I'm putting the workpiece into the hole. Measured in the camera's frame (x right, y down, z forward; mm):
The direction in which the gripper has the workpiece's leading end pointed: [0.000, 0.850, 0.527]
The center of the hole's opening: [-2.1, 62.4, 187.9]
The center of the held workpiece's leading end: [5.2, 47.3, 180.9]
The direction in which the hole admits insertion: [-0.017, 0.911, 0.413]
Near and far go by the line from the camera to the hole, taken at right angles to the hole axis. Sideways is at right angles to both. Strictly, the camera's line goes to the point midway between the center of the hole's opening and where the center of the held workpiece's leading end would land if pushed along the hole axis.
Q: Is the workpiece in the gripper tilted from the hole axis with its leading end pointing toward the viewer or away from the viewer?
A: Away

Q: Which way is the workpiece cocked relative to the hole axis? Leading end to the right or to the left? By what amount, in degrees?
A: Right, 1°

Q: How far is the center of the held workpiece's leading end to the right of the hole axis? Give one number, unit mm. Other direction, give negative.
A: 7
